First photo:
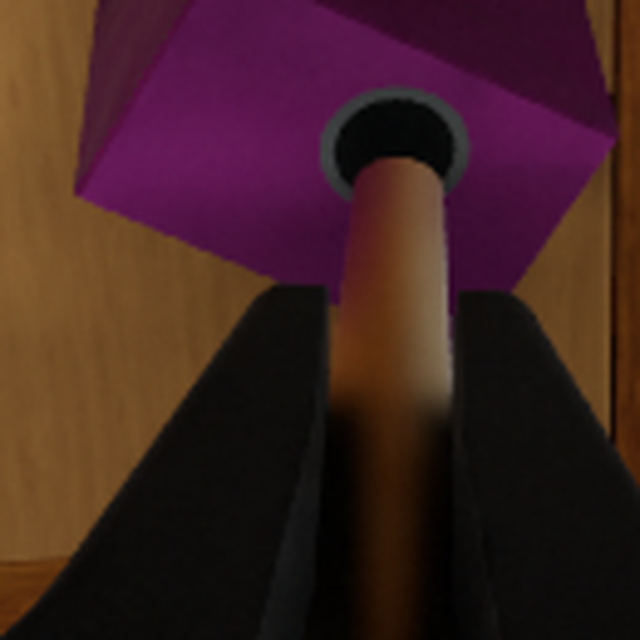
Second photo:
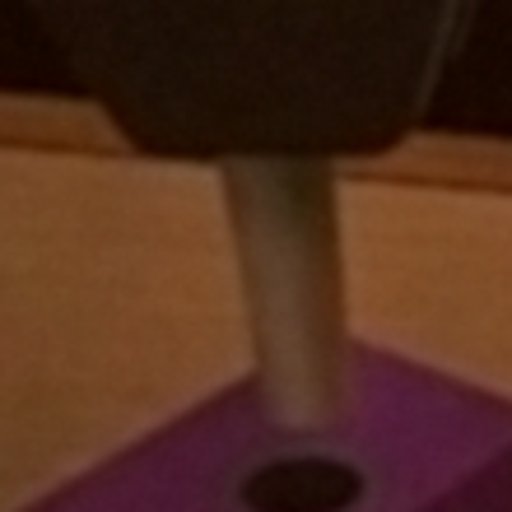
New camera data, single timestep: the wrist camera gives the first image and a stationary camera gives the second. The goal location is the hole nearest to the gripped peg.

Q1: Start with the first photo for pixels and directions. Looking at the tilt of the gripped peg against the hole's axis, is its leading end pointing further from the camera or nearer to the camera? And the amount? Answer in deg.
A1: 4° nearer
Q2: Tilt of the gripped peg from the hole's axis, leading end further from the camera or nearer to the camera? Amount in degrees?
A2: 4° nearer
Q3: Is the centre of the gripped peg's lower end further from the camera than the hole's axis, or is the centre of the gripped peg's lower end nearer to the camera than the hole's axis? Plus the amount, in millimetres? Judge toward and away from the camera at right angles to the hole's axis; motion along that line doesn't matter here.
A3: 1 mm nearer
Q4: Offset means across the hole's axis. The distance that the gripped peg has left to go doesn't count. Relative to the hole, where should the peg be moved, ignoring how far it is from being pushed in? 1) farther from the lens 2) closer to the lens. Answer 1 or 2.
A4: 1
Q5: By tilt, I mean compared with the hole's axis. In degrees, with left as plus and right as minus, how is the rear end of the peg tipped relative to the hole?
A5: +5°
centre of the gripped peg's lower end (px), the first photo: [398, 193]
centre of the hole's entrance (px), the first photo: [394, 151]
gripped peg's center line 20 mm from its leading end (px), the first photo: [388, 454]
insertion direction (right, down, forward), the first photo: [-0.06, -0.43, 0.90]
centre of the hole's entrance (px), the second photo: [302, 488]
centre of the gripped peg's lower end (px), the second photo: [309, 406]
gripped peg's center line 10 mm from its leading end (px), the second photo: [287, 240]
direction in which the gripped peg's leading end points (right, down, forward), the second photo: [0.02, 0.88, 0.48]
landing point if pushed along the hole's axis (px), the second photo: [316, 488]
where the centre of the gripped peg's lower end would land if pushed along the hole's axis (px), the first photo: [392, 140]
